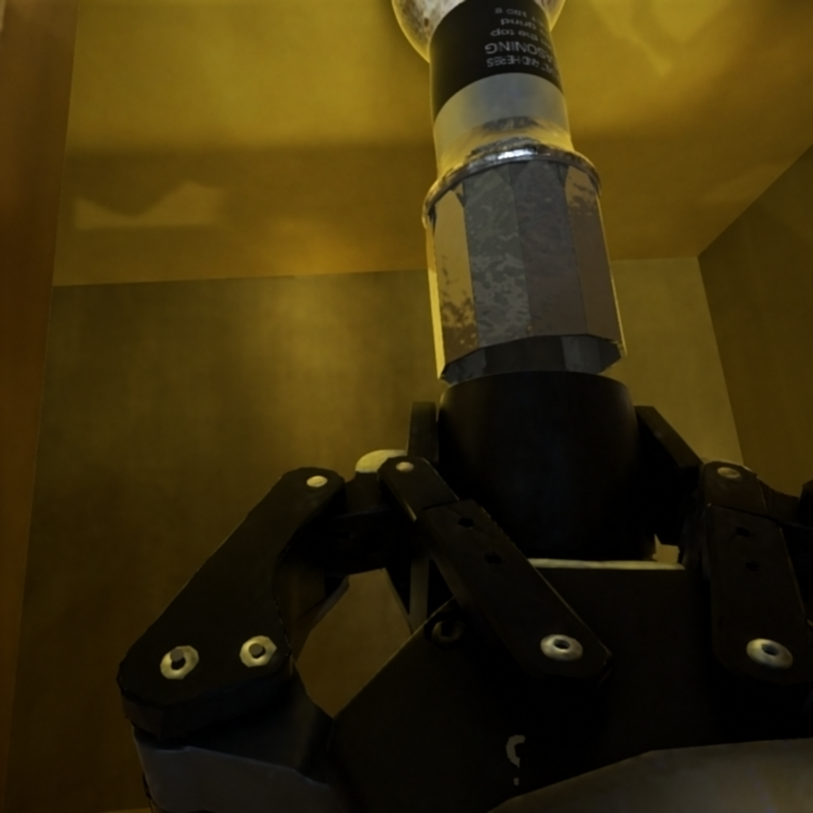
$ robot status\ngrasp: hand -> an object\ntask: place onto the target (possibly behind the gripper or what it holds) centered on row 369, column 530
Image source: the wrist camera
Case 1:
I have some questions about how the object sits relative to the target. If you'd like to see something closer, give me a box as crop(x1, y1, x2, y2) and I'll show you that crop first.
crop(360, 270, 710, 620)
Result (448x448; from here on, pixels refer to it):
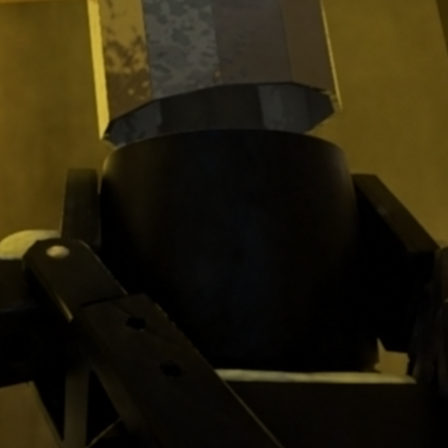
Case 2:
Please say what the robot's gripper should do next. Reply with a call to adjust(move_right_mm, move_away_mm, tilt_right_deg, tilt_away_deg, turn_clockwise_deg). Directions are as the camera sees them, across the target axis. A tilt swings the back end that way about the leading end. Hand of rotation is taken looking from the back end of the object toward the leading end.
adjust(0.3, -6.2, 6, 0, 0)
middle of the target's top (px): (217, 127)
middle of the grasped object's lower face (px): (221, 161)
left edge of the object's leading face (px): (105, 165)
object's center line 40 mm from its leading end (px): (226, 349)
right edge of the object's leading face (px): (345, 156)
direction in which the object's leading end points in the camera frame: [0.02, -0.97, 0.23]
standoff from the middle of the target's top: 5.8 mm
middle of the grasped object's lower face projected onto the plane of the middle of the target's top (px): (217, 135)
